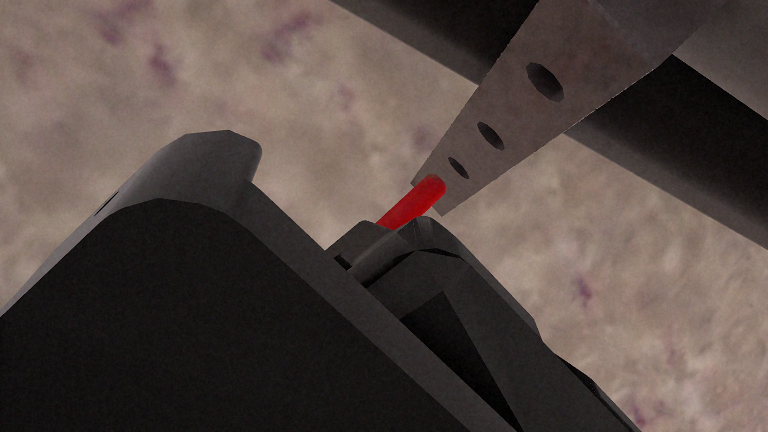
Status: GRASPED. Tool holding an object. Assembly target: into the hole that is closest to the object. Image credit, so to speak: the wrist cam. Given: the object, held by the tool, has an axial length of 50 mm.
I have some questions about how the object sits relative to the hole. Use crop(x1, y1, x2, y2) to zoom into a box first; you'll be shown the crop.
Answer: crop(340, 40, 530, 230)
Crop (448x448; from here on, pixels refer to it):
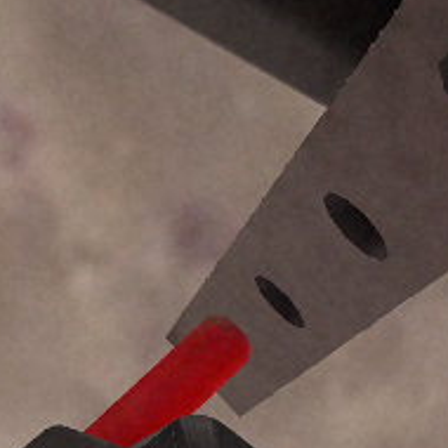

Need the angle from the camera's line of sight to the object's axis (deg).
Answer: 76°

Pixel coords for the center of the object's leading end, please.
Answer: (238, 329)

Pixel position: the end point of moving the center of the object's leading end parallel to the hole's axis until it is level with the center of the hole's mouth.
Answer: (358, 219)

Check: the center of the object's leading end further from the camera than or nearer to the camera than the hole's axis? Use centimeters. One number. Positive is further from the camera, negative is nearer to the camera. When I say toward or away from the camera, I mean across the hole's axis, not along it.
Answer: -0.21

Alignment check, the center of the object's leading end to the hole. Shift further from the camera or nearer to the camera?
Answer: further

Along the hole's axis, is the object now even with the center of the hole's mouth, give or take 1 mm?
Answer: no

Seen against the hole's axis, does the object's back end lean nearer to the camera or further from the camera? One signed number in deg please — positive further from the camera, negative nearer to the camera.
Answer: -1

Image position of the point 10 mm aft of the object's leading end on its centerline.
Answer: (166, 396)

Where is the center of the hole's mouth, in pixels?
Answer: (355, 226)

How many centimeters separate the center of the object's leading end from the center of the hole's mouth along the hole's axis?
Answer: 1.67 cm

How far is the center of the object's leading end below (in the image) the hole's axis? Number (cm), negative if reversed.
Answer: -0.04
